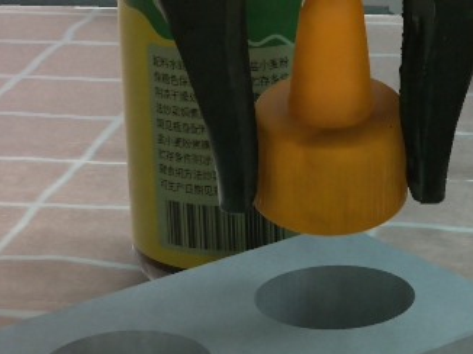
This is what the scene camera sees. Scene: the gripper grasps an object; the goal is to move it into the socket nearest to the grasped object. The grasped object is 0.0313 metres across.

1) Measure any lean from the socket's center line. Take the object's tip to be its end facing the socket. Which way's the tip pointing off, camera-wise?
Away from the camera.
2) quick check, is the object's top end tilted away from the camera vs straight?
no
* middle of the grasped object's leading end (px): (329, 192)
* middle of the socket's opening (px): (334, 296)
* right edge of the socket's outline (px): (415, 294)
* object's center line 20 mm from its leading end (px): (329, 105)
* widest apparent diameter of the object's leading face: 157 px
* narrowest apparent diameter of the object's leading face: 88 px
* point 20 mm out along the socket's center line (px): (332, 204)
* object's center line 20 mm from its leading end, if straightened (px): (326, 95)
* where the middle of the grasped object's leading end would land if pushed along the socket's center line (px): (331, 295)
